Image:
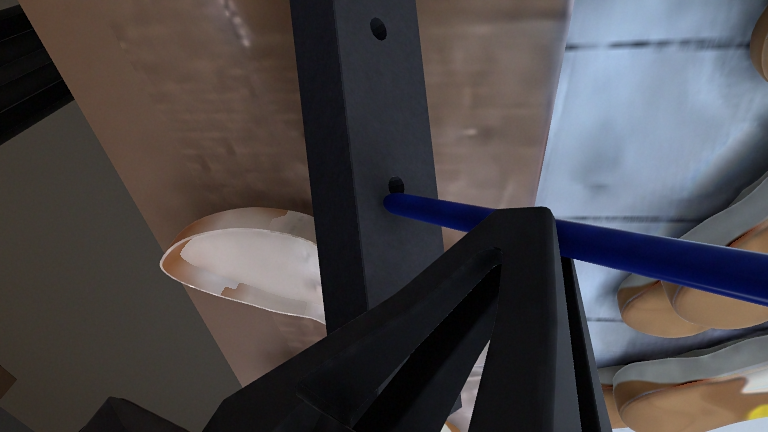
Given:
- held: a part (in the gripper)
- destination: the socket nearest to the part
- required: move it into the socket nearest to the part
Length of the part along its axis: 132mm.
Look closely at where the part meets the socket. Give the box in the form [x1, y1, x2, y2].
[330, 160, 460, 290]
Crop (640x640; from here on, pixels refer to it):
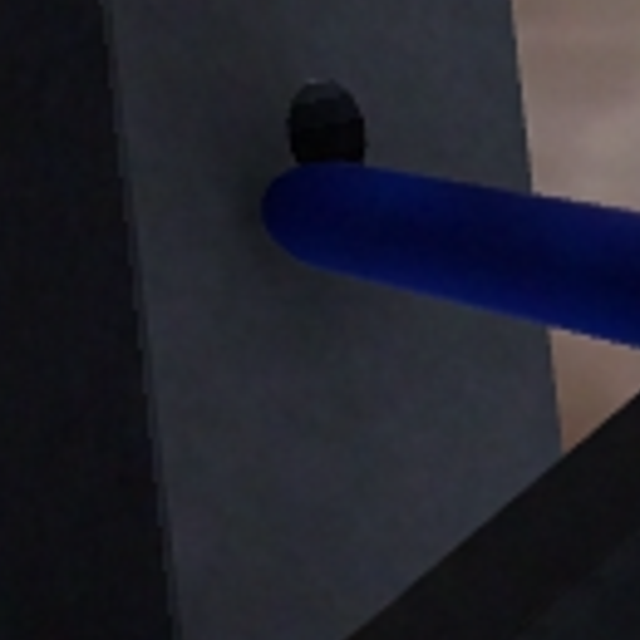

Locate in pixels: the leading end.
[295, 208]

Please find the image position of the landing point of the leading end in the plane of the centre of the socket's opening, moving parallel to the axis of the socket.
[265, 212]

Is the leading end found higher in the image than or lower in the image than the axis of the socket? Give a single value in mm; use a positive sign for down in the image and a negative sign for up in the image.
5.2

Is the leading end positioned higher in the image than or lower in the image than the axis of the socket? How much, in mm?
lower, 5.2 mm

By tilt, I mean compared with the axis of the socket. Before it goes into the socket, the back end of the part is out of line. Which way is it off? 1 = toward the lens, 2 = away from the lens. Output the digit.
1

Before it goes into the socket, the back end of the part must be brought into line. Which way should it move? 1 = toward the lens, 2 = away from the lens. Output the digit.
2

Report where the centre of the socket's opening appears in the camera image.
[327, 133]

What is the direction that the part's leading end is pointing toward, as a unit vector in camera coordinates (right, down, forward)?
[-0.54, -0.14, 0.83]

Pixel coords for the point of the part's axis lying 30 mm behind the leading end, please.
[562, 263]

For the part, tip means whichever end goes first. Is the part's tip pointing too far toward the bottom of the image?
No

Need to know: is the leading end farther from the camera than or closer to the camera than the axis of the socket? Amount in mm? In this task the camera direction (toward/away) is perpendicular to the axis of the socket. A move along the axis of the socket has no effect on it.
closer, 8.2 mm
